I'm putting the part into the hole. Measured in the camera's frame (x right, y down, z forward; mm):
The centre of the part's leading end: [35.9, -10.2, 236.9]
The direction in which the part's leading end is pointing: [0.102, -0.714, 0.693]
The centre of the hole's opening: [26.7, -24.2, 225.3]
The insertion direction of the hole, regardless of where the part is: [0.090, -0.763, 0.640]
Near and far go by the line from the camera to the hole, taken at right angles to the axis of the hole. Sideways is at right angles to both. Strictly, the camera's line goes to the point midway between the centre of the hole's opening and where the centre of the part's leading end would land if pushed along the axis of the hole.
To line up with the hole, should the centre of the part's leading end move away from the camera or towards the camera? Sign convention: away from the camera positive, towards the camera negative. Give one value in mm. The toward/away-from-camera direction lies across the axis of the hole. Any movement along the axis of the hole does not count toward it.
-18.7
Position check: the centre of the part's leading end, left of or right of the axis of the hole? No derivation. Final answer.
right
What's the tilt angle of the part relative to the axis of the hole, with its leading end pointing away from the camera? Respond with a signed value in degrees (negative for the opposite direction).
4
